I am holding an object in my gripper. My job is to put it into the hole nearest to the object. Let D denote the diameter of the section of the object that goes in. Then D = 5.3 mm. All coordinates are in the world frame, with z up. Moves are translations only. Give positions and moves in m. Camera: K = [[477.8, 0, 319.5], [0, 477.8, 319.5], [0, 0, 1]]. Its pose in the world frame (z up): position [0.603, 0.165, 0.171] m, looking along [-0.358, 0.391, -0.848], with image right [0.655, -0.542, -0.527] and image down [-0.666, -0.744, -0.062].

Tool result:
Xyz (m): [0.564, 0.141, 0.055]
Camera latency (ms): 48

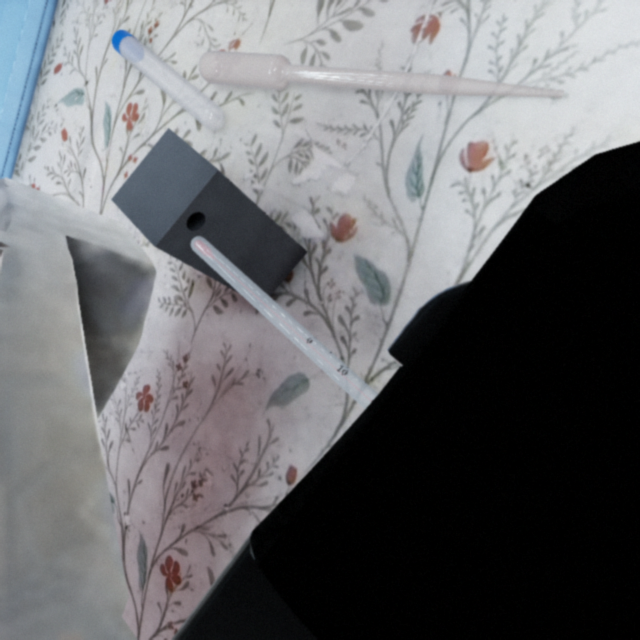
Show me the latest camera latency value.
48 ms
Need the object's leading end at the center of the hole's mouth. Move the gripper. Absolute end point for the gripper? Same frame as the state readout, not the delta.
[0.568, 0.145, 0.055]
